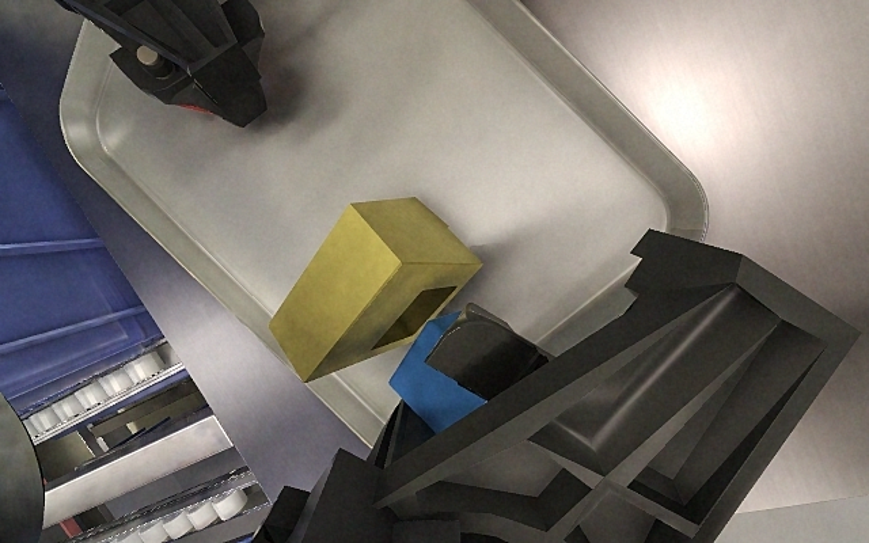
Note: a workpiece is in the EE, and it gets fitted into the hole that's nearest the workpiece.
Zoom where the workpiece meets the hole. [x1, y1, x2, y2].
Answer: [290, 230, 520, 460]
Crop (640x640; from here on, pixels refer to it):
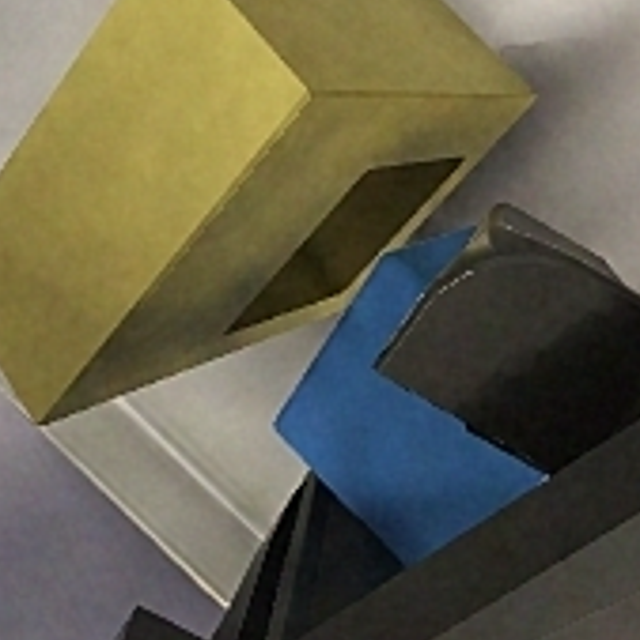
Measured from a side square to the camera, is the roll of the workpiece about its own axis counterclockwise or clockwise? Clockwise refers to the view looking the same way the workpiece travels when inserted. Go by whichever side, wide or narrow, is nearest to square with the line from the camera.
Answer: Counterclockwise
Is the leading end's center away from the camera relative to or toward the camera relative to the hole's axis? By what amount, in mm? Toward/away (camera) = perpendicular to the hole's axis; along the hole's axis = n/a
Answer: Can't tell exactly from this view: probably between 16.0 mm toward and 4.0 mm toward. A closer look or another angle would help.
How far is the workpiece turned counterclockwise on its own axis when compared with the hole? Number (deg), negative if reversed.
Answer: 0
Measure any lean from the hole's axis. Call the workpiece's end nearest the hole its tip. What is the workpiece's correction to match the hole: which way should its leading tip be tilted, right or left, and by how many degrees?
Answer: Right, 8 degrees
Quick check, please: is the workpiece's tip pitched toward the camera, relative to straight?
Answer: No
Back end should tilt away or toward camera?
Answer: away
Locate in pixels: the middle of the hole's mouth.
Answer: [353, 240]
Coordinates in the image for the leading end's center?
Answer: [378, 317]
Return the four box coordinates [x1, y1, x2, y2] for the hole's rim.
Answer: [220, 155, 469, 337]
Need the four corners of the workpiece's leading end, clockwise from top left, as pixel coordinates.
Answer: [382, 248], [476, 220], [375, 369], [265, 428]
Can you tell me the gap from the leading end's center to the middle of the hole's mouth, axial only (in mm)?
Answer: 15.4 mm
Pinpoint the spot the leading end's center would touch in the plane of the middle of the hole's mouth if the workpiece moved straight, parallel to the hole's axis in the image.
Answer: [323, 250]
